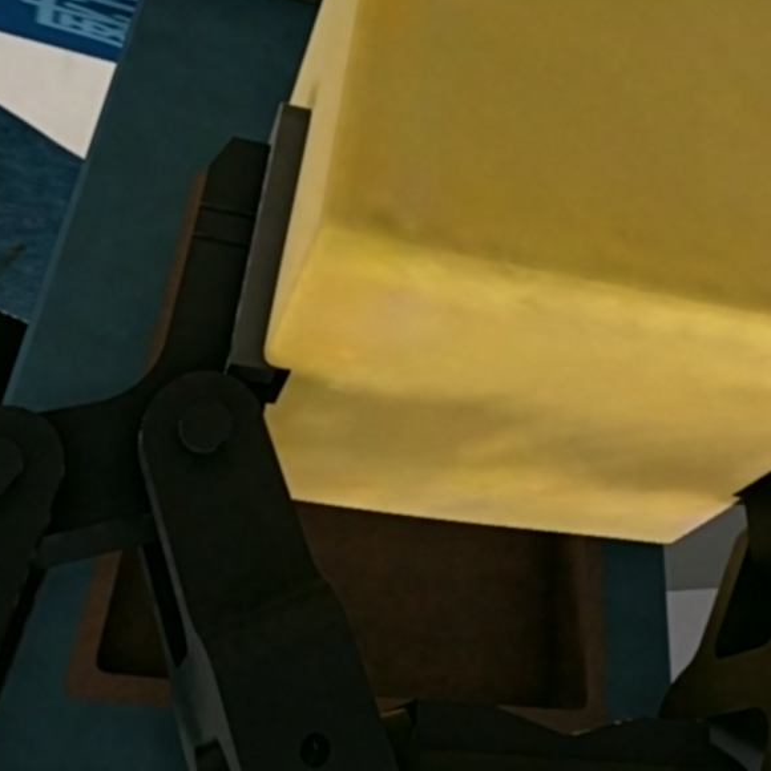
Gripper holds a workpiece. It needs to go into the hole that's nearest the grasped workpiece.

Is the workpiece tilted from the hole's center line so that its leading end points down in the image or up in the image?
down

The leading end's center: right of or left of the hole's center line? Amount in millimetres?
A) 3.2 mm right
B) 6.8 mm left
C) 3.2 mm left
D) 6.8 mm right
D

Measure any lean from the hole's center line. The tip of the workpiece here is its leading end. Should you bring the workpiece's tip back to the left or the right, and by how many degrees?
The left, 5°

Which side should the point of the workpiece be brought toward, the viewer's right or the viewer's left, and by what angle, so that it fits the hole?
The viewer's left, 5°

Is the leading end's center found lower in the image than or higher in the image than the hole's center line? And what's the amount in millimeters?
17.7 mm higher

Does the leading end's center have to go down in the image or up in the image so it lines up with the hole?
down

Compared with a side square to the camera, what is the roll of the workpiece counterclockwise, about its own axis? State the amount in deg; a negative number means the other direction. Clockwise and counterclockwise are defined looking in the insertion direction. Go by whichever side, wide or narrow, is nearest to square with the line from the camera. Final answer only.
28

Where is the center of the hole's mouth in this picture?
(387, 435)

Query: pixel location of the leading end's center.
(463, 309)

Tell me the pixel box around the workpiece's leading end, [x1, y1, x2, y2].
[213, 106, 671, 551]

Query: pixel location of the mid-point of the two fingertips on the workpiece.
(534, 198)

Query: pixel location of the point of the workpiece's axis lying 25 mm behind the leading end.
(514, 232)

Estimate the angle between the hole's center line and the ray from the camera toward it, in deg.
24

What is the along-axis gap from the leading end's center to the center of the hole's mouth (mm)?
16.0

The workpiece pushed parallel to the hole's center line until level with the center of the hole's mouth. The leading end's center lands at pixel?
(428, 341)

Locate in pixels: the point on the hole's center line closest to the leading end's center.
(421, 408)
